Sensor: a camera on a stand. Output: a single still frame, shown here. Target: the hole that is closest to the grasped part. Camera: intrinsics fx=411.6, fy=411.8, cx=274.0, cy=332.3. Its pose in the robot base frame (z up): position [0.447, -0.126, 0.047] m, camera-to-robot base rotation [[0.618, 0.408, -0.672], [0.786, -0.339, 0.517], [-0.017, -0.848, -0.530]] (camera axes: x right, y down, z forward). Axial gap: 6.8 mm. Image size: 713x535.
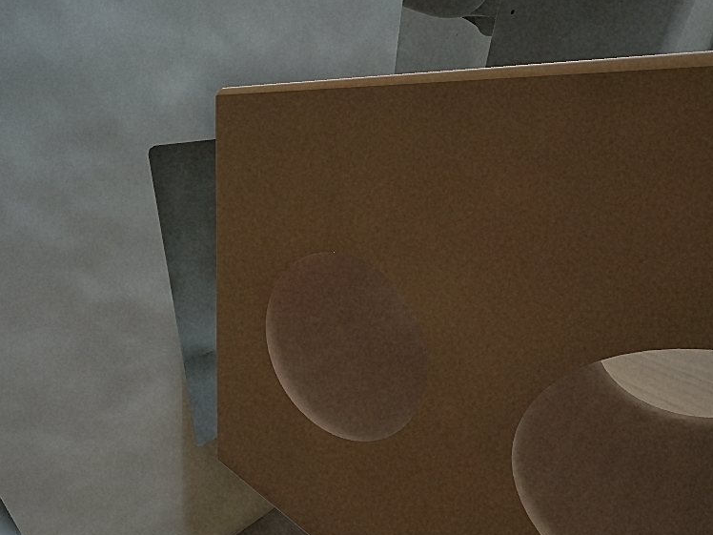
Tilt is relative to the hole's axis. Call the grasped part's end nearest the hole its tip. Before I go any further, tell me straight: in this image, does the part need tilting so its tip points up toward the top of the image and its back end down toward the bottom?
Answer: Yes
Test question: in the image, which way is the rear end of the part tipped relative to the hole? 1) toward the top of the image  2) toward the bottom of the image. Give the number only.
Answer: 1
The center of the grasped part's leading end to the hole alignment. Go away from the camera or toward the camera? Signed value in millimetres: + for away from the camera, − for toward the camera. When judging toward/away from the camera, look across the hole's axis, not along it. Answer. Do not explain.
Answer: 1.7
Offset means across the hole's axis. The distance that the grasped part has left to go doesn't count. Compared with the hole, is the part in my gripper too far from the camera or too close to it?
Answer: It's too close to the camera.
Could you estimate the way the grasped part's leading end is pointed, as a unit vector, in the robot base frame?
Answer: [-0.99, -0.13, -0.05]
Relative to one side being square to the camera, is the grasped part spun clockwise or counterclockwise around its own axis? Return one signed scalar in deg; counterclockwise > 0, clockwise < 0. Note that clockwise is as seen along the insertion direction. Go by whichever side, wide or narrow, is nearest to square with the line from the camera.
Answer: 21.5
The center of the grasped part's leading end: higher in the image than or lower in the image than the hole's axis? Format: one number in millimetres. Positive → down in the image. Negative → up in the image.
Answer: -3.9
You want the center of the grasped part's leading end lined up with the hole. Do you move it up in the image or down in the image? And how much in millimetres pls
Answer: down, 3.9 mm
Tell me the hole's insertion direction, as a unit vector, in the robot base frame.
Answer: [-1.00, 0.00, 0.00]
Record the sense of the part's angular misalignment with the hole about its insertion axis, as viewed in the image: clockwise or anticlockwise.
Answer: clockwise
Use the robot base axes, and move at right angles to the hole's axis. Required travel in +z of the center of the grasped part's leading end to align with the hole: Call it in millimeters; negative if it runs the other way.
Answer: -4.1
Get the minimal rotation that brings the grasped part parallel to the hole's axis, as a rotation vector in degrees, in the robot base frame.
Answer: [0, 3, -8]
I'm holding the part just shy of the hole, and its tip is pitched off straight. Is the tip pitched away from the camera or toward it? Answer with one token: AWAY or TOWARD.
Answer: TOWARD
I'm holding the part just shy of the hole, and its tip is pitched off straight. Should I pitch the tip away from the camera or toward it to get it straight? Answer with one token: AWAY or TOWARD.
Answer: AWAY
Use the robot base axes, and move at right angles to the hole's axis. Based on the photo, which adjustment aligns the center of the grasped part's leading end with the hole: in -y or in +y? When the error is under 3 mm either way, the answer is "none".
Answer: none
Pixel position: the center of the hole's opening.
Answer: [274, 294]
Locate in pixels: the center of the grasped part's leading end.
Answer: [303, 284]
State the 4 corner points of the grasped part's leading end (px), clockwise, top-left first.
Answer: [211, 87], [387, 119], [349, 381], [214, 461]
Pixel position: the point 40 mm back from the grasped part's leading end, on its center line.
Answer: [581, 374]
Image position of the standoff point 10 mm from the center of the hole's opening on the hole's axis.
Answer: [311, 314]
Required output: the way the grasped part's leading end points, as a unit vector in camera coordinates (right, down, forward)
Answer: [-0.72, -0.32, 0.62]
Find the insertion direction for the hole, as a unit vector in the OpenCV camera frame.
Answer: [-0.62, -0.41, 0.67]
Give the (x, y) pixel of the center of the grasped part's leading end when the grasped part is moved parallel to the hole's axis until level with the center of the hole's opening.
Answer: [278, 272]
